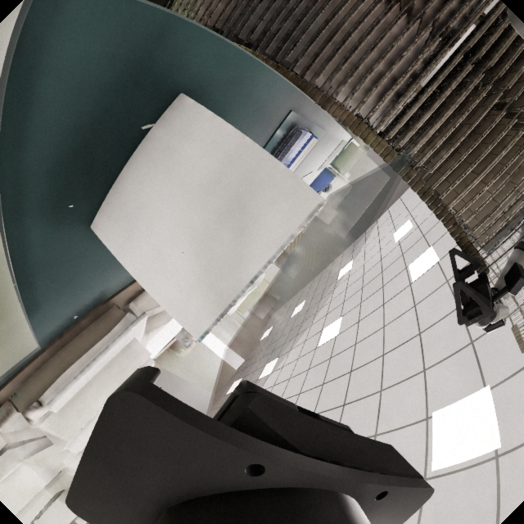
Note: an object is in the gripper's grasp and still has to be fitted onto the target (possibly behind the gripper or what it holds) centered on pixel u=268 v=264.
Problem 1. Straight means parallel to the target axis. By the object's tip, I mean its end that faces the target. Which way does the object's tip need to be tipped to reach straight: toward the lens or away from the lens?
Away from the lens, by 5°.
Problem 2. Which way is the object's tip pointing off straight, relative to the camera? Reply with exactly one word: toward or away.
toward
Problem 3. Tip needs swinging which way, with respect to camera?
Away from the camera.
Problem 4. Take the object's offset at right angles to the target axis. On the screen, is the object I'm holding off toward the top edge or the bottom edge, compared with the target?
bottom
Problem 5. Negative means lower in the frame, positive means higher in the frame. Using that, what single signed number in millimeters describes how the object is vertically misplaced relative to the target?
-8.0 mm
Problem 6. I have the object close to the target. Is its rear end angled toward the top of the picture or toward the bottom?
Top
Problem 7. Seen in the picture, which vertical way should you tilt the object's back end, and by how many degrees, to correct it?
Down, 8°
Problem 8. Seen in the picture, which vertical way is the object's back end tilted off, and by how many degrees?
Up, 8°
